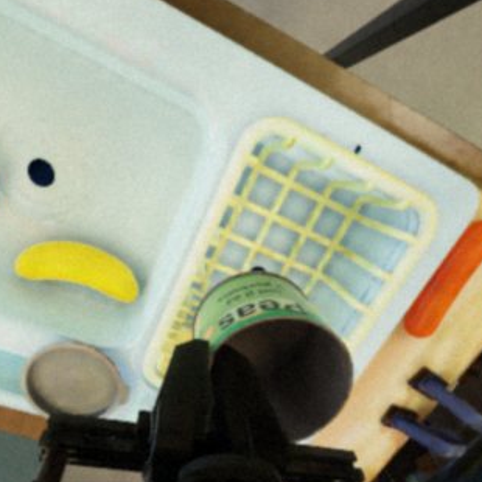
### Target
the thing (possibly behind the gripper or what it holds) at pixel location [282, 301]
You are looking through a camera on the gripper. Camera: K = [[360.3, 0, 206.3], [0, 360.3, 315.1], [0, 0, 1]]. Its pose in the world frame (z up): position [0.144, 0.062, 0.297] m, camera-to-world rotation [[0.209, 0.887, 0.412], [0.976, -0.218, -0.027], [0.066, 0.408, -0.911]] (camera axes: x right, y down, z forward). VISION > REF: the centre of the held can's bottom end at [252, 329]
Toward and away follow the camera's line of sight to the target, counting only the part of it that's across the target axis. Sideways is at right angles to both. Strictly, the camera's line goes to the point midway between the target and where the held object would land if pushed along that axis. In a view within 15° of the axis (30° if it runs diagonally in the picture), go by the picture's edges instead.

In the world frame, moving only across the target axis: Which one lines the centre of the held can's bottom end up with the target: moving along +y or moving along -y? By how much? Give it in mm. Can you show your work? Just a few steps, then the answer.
Move right ≈ 22.9 mm, along [-0.30, 0.95, 0.00]
Move farther from the camera ≈ 10.2 mm, along [0.95, 0.30, 0.00]
y: 22.9 × 0.95 + 10.2 × 0.3 = 24.8 mm
Answer: +y, 24.8 mm

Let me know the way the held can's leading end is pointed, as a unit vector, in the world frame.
[0.01, 0.00, -1.00]

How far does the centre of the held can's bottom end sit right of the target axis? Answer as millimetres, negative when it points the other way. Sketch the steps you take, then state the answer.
Leading end at [252, 329], target at [282, 301]
Gap along the axis ≈ 32.8 mm
Pushed straight in, it lands at [243, 306]
Its miss has a component of 36.7 px left
Scale that way ≈ 1.6 px/mm
Offset = 36.7 / 1.6 = 22.9 mm
Answer: -22.9
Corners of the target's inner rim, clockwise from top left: [264, 121], [437, 216], [295, 425], [147, 375]
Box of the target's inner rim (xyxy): [147, 121, 437, 425]
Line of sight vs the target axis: 27°
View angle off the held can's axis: 28°
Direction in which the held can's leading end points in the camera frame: [-0.06, -0.40, 0.91]
